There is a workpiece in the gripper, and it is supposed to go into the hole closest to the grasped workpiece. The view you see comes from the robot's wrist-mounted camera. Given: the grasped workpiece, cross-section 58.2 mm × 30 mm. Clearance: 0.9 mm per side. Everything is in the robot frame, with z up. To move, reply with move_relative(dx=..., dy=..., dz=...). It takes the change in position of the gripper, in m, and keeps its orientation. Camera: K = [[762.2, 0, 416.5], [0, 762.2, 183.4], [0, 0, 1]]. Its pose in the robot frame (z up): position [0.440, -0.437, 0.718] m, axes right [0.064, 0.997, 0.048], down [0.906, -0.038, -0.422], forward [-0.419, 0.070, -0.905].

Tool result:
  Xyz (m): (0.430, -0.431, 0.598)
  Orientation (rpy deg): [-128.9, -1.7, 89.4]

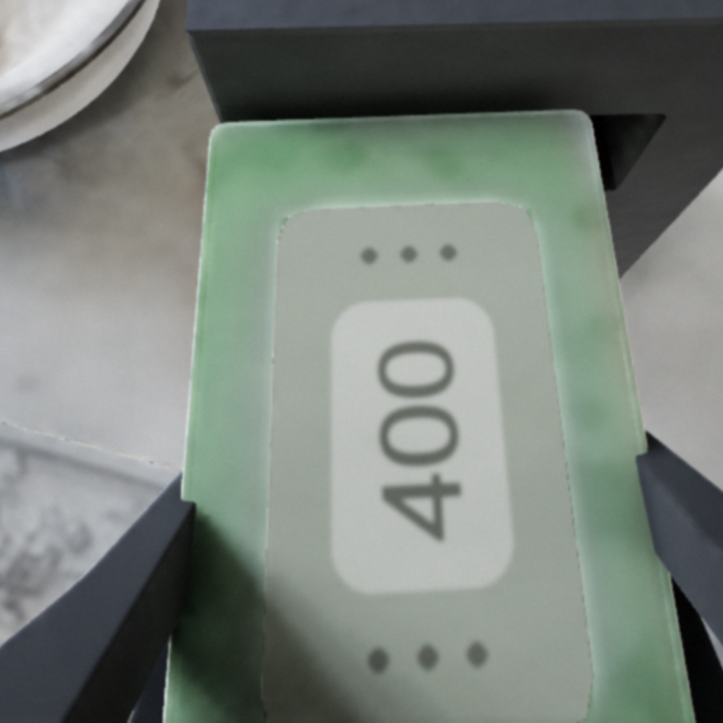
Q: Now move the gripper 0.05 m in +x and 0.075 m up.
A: move_relative(dx=0.050, dy=0.000, dz=0.075)
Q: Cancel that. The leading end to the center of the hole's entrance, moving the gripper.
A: move_relative(dx=-0.004, dy=0.016, dz=-0.011)
